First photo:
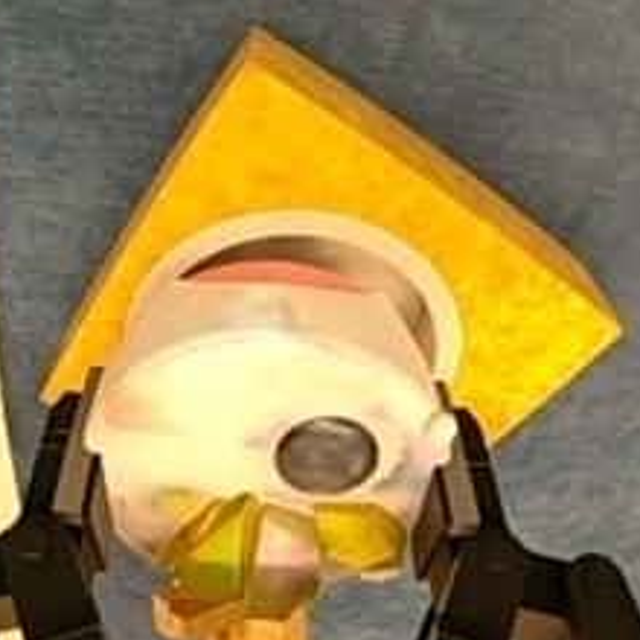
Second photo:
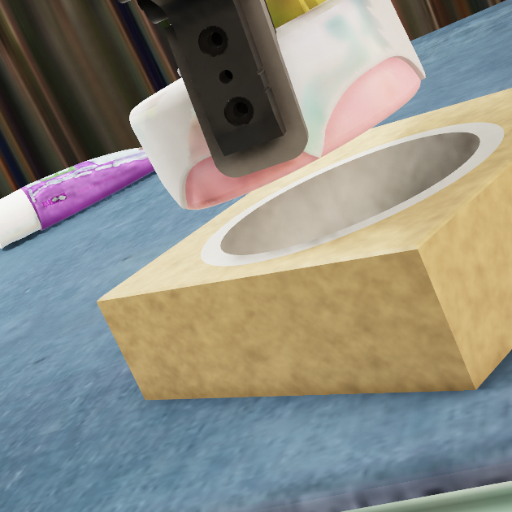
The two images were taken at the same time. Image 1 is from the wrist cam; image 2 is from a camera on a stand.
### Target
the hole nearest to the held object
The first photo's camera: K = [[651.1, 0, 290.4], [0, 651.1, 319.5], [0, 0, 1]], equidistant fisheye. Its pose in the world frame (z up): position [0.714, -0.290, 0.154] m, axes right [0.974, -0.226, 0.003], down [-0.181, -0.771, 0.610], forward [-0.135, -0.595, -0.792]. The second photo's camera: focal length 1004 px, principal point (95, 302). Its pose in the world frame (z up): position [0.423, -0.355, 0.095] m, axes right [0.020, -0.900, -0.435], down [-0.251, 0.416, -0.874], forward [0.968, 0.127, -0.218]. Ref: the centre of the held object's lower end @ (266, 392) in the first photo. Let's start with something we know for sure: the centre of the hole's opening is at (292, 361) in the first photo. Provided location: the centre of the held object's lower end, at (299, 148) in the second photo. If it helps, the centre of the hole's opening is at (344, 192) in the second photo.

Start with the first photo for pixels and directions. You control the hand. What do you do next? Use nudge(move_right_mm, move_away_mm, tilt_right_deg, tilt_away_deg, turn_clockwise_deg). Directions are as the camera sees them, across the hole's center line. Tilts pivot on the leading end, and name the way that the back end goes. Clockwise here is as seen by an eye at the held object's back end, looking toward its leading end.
nudge(6.0, 5.5, -1, 4, 0)
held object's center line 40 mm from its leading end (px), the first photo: (266, 537)
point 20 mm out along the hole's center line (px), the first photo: (293, 420)
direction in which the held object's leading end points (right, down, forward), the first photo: [-0.03, -0.55, 0.83]
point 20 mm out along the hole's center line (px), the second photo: (315, 123)
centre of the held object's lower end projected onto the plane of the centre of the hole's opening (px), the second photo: (323, 205)
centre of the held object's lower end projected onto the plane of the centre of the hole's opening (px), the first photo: (268, 344)
